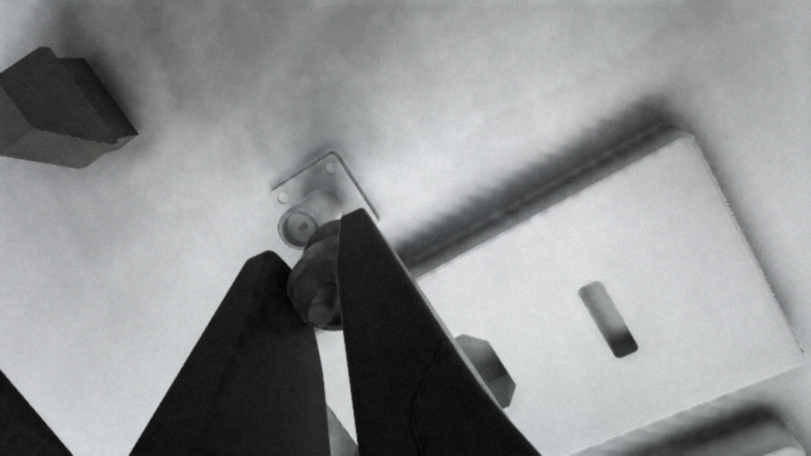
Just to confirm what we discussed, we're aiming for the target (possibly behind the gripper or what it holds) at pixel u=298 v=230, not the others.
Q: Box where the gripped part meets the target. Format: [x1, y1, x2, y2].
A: [240, 160, 470, 390]
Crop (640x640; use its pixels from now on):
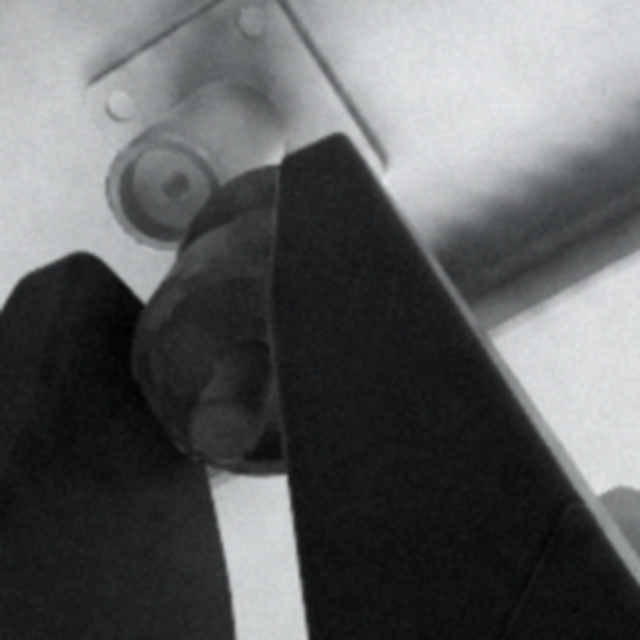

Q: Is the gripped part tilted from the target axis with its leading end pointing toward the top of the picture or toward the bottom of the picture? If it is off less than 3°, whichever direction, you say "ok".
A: ok

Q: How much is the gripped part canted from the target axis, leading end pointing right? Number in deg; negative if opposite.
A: -5

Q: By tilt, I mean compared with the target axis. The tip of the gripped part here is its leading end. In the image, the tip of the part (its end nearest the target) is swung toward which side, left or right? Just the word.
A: left

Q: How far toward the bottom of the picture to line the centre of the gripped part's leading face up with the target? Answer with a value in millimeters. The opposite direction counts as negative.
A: -4.0

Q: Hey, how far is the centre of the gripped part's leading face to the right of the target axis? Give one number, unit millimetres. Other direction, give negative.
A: 9.1

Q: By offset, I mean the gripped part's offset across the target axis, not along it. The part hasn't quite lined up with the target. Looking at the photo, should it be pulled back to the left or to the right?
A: It should be pulled back to the left.

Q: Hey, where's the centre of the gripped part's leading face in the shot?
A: (297, 269)

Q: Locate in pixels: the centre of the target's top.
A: (164, 196)

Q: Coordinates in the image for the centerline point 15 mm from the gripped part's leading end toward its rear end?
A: (250, 370)

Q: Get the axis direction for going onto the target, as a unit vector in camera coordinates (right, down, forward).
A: [0.15, -0.30, 0.94]

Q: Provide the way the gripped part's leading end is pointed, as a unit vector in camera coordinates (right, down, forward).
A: [0.07, -0.31, 0.95]

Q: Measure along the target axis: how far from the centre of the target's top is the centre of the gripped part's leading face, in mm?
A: 1.5 mm

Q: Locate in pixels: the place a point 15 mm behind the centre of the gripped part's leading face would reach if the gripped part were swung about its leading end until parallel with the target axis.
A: (228, 365)
